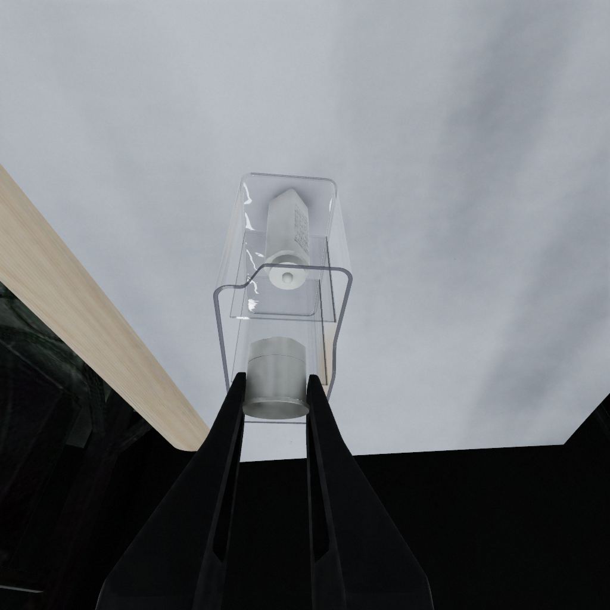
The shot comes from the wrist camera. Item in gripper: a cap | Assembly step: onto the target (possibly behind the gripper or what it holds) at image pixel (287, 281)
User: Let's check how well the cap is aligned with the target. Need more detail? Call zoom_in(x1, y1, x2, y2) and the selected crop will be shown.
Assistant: zoom_in(180, 240, 400, 460)
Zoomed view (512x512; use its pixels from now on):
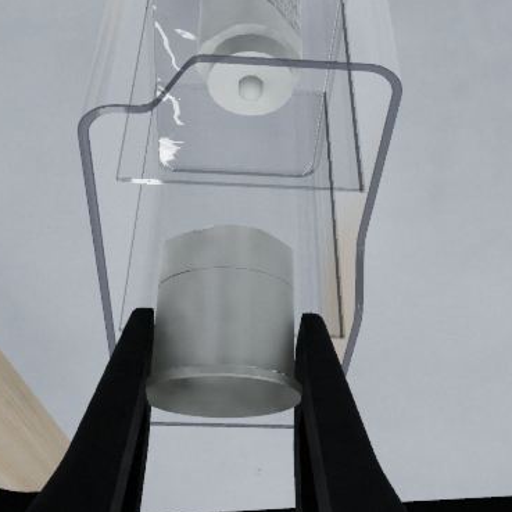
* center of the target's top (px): (250, 96)
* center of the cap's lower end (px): (228, 253)
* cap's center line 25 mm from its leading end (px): (222, 391)
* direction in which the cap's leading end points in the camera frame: [0.00, -0.85, 0.52]
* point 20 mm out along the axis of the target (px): (248, 164)
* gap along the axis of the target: 42.3 mm
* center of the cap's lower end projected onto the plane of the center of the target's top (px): (235, 95)
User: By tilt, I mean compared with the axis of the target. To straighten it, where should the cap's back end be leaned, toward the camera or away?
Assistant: It should be leaned toward the camera.
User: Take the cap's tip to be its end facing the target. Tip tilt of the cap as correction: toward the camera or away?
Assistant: As correction, the tip should be tilted 12° away from the camera.
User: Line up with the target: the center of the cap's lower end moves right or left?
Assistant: right
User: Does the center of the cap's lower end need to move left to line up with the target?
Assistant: no
